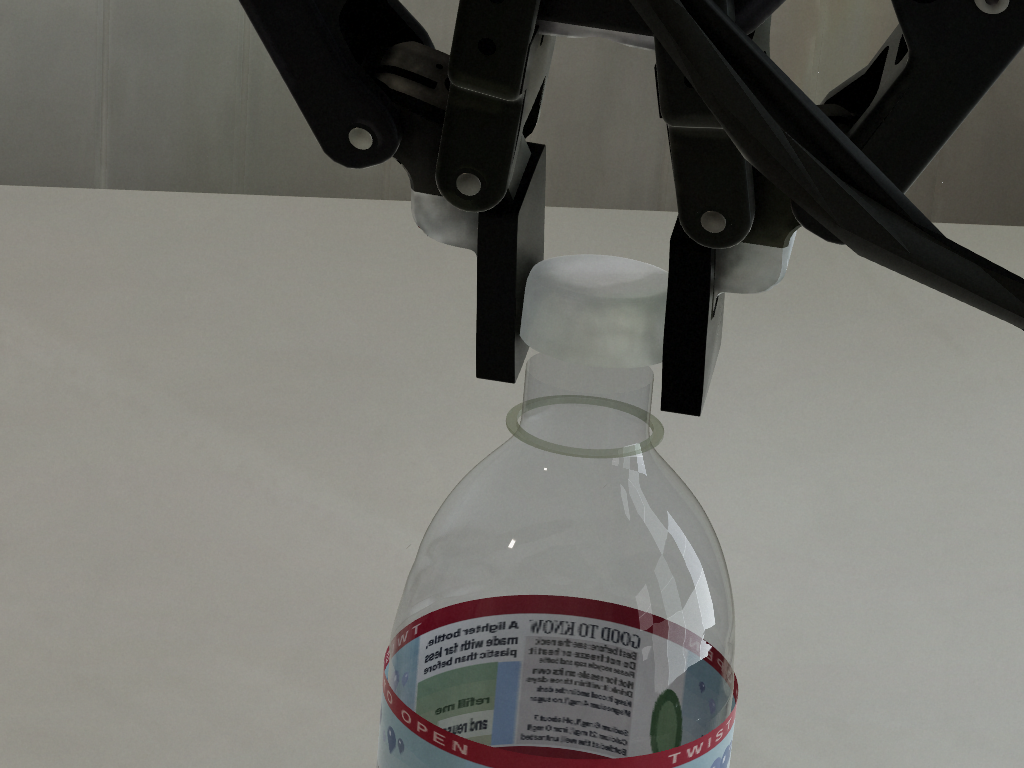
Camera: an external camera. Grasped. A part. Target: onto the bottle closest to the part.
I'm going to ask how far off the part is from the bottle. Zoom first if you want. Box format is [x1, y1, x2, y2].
[440, 200, 680, 440]
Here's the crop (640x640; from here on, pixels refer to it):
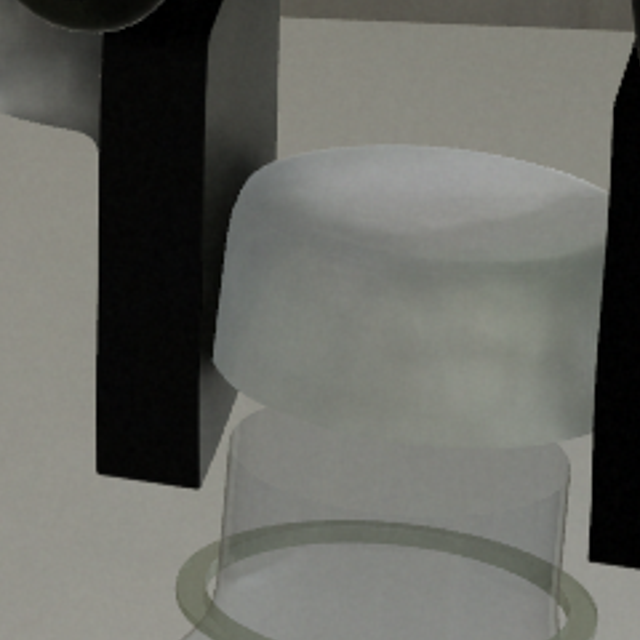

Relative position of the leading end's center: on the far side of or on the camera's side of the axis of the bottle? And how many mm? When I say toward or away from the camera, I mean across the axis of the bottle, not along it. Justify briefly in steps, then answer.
Leading end at (424, 373), bottle at (399, 453)
Gap along the axis ≈ 4.6 mm
Pushed straight on, it lands at (418, 439)
Its miss has a component of 15.6 px away from the camera
Scale that way ≈ 5.38 px/mm
Offset = 15.6 / 5.38 = 2.9 mm
So: 2.9 mm to the far side

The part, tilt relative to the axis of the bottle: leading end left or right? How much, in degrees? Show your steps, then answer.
Leading end at (424, 373)
10 mm back along its center line: (439, 229)
If it were straight, that would be at (437, 229)
The difference has a component of 2.0 px right
At about 15.44 px/mm, that's 2.0 / 15.44 = 0.1 mm
Its back end leans asin(0.1 / 10) = 1° that way, so its leading end points left
So: 1 degree left

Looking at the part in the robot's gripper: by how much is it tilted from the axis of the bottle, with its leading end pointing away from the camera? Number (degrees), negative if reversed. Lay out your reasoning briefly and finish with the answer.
Leading end at (424, 373)
10 mm back along its center line: (439, 229)
If it were straight, that would be at (437, 229)
The difference has a component of 0.4 px away from the camera
At about 5.0 px/mm, that's 0.4 / 5.0 = 0.1 mm
Its back end leans asin(0.1 / 10) = 1° that way, so its leading end points towards the camera
So: -1
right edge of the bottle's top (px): (572, 469)
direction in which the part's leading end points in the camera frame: [-0.09, 0.93, 0.35]
